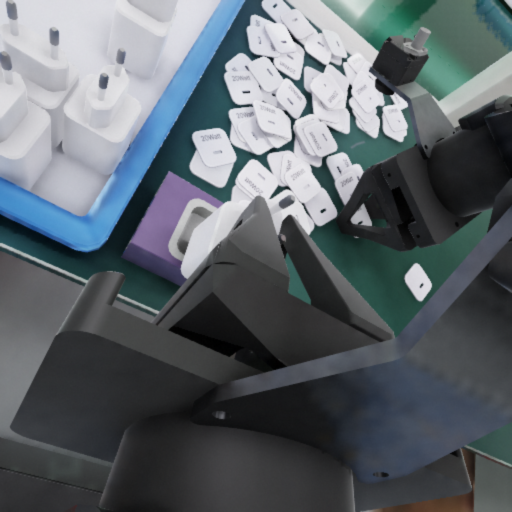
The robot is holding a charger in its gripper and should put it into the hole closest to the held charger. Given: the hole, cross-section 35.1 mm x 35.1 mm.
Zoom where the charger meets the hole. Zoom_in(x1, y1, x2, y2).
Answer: zoom_in(120, 150, 320, 350)
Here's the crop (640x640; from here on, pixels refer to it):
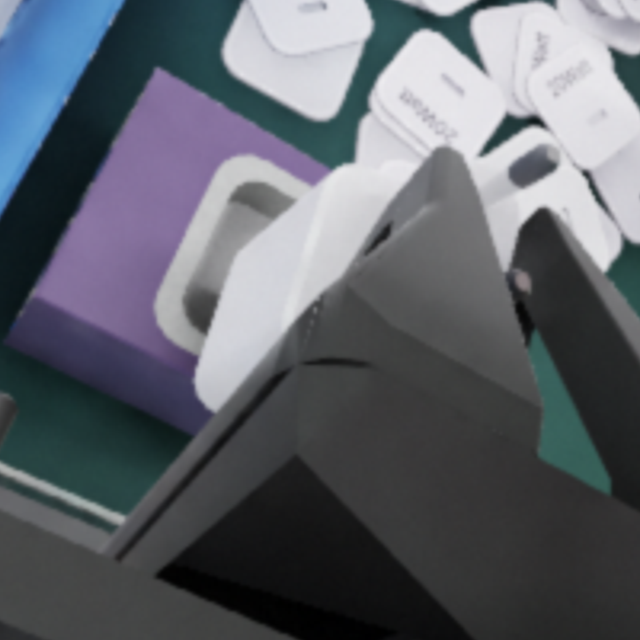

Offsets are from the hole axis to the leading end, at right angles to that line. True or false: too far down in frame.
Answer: True

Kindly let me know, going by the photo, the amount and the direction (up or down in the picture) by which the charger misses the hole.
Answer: Down, 18.2 mm

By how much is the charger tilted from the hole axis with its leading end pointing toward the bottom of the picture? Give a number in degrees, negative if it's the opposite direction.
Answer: -2

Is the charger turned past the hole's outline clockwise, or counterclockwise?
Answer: counterclockwise

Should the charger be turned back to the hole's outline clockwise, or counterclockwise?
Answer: clockwise
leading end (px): (297, 350)
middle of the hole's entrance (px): (286, 283)
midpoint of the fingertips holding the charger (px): (474, 208)
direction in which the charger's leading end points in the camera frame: [-0.47, 0.21, 0.86]
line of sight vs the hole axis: 27°
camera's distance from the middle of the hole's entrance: 23.3 cm
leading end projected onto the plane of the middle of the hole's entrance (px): (265, 370)
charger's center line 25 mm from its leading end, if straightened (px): (353, 314)
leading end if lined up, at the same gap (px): (319, 258)
